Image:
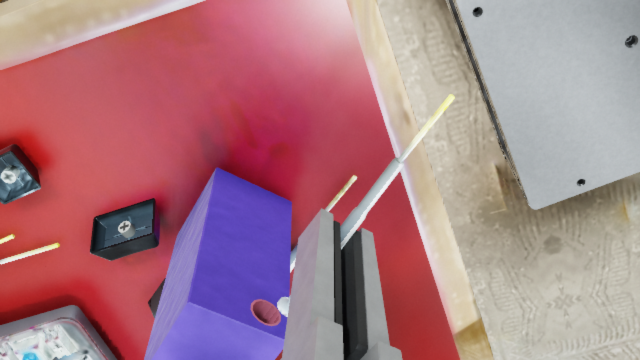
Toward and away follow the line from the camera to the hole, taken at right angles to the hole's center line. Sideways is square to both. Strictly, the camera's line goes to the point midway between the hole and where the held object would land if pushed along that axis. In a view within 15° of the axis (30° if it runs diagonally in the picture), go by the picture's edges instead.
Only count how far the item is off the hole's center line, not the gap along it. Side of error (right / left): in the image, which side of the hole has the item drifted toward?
Right

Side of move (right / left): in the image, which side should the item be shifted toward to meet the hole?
Left

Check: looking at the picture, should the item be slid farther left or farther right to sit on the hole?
Farther left

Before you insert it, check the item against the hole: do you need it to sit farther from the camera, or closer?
Closer
